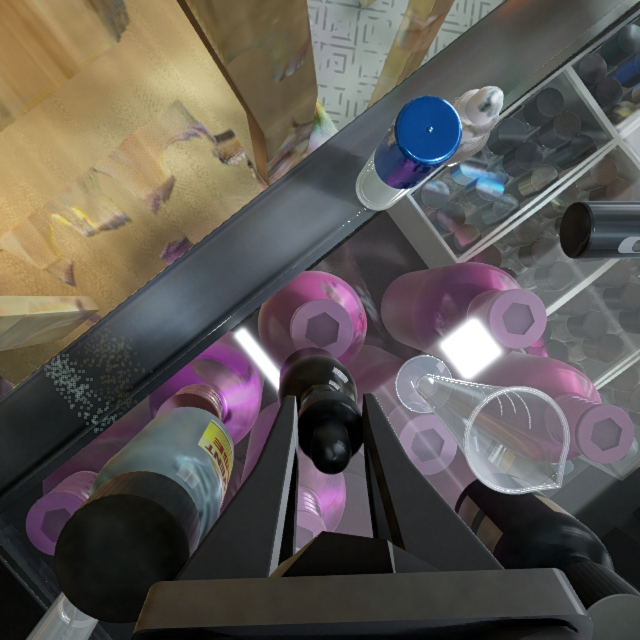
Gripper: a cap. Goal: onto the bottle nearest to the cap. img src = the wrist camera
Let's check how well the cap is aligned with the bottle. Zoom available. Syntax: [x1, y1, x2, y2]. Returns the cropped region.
[260, 350, 410, 500]
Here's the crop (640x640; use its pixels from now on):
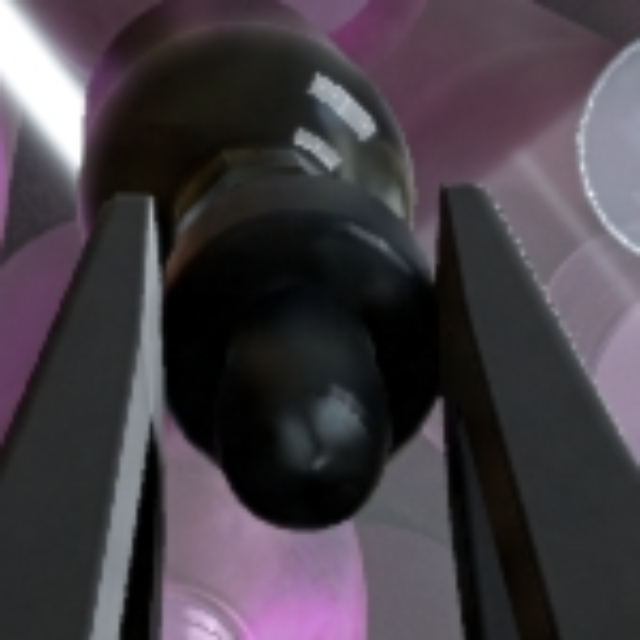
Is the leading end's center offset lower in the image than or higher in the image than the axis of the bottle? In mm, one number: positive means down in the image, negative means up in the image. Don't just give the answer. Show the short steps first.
Leading end at x=298, y=304, bottle at x=267, y=252
Gap along the axis ≈ 28.9 mm
Pushed straight on, it lands at x=268, y=228
Its miss has a component of 23.5 px up in the image
Scale that way ≈ 10.67 px/mm
Offset = 23.5 / 10.67 = 2.2 mm
Answer: -2.2
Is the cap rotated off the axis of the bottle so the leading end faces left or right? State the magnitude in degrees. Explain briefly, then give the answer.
Leading end at x=298, y=304
30 mm back along its center line: x=303, y=444
If it were straight, that would be at x=342, y=415
The difference has a component of 38.6 px left
At about 15.13 px/mm, that's 38.6 / 15.13 = 2.6 mm
Its tail end leans asin(2.6 / 30) = 5° that way, so its leading end points right
Answer: 5° right
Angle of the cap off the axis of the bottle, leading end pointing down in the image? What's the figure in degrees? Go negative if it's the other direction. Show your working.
Leading end at x=298, y=304
30 mm back along its center line: x=303, y=444
If it were straight, that would be at x=342, y=415
The difference has a component of 28.3 px down in the image
At about 15.02 px/mm, that's 28.3 / 15.02 = 1.9 mm
Its tail end leans asin(1.9 / 30) = 4° that way, so its leading end points up in the image
Answer: -4
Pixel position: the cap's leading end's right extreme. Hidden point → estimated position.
x=436, y=305
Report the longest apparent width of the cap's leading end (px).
276
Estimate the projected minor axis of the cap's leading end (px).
267
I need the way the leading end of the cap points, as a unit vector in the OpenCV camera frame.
[0.01, -0.11, 0.99]
